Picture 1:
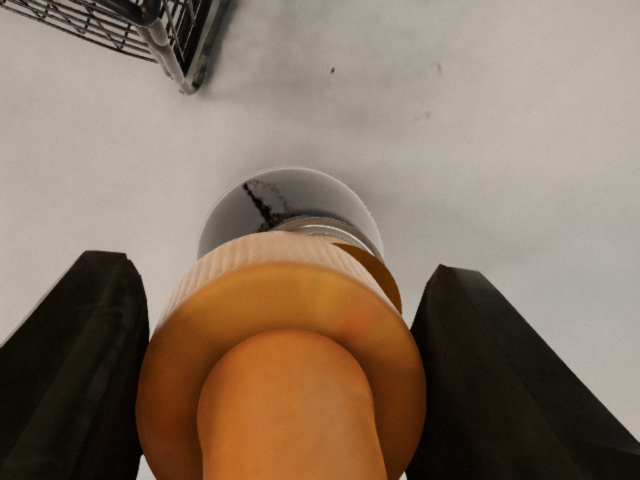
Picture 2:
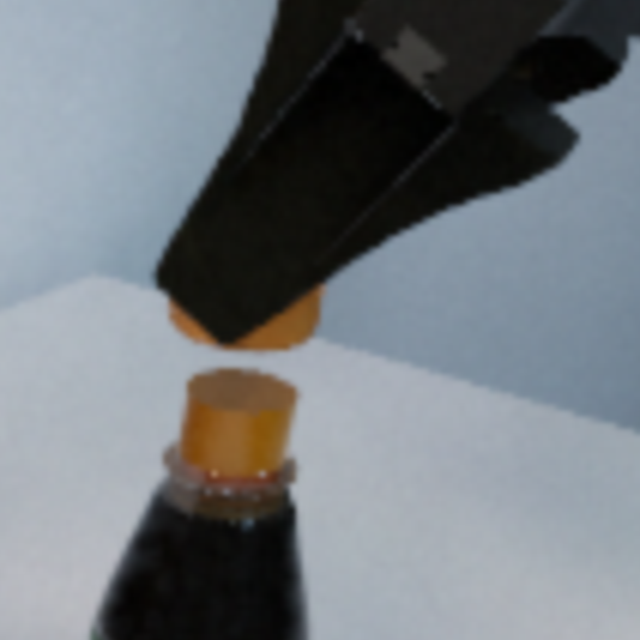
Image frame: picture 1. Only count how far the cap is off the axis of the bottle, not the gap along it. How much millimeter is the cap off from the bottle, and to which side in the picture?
11.2 mm to the left
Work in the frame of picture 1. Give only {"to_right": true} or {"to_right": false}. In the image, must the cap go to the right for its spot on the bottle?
{"to_right": true}
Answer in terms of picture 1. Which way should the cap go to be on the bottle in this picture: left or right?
right
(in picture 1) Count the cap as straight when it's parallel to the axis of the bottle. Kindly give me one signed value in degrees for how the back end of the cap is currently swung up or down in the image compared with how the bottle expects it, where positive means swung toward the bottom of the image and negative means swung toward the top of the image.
+1.9°
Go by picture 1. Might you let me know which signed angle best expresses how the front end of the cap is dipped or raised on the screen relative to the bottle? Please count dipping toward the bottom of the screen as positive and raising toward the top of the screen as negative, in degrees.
-1.9°
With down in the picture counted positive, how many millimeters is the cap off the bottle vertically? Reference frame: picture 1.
-0.9 mm
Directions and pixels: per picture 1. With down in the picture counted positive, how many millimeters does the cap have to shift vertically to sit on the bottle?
0.9 mm
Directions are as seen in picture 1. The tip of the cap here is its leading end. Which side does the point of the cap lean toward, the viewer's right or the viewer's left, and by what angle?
The viewer's right, 2.3°
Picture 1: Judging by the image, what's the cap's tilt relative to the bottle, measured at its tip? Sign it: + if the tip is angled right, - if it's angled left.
2.3°
